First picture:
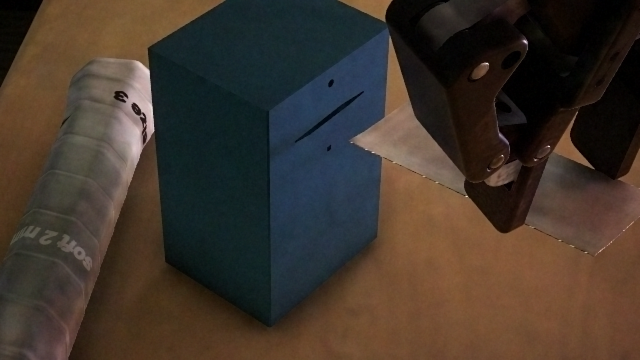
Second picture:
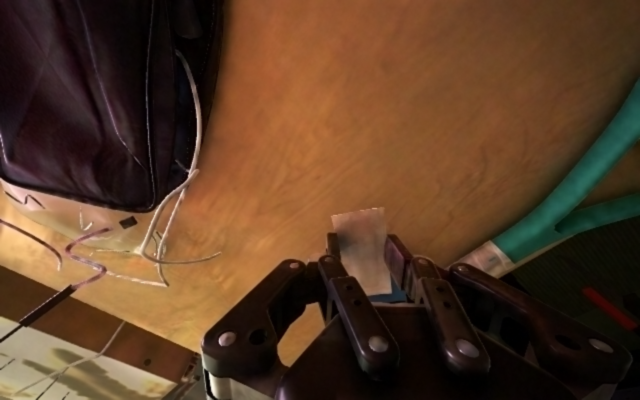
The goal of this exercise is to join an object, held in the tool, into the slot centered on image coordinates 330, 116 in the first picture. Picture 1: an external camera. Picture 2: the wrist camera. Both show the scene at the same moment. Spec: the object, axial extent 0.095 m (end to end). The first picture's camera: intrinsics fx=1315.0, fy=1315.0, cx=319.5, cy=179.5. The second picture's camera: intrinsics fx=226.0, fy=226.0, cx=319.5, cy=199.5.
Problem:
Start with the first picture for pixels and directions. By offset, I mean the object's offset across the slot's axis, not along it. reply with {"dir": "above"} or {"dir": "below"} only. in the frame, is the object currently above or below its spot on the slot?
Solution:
{"dir": "above"}
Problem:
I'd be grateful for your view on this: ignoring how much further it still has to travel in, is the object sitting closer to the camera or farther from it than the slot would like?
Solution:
farther
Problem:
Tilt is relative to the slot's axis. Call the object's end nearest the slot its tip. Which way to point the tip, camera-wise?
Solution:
Toward the camera.
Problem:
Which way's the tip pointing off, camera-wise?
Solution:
Away from the camera.
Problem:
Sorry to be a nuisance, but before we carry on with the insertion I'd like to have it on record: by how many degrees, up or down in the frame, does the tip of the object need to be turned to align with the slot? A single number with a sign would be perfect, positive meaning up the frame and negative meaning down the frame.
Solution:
+2.2°
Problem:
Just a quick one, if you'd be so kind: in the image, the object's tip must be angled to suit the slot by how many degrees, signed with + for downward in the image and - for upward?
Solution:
-2.2°
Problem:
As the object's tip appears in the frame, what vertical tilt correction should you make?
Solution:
Tip tilted up
